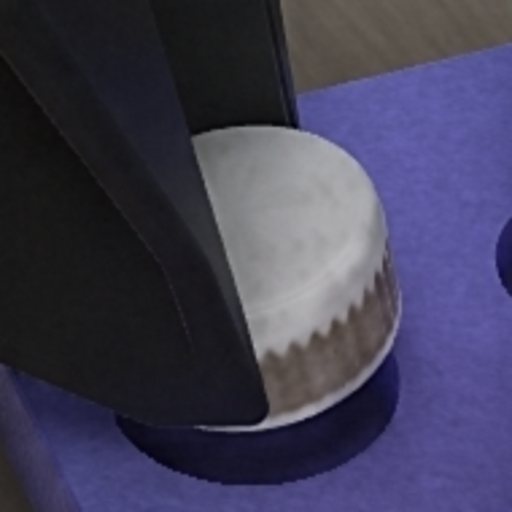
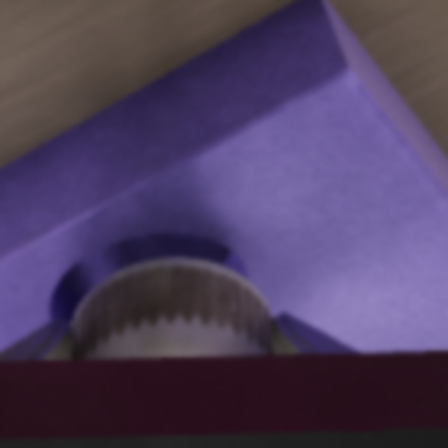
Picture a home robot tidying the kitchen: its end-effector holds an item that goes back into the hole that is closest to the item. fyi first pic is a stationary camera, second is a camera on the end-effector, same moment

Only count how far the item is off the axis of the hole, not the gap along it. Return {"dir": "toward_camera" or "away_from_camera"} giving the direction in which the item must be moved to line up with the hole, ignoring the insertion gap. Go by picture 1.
{"dir": "toward_camera"}
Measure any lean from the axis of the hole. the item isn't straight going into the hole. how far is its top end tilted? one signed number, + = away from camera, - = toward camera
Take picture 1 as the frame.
-5°
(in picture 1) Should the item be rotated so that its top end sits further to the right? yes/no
yes
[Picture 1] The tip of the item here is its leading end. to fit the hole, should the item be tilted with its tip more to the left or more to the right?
left
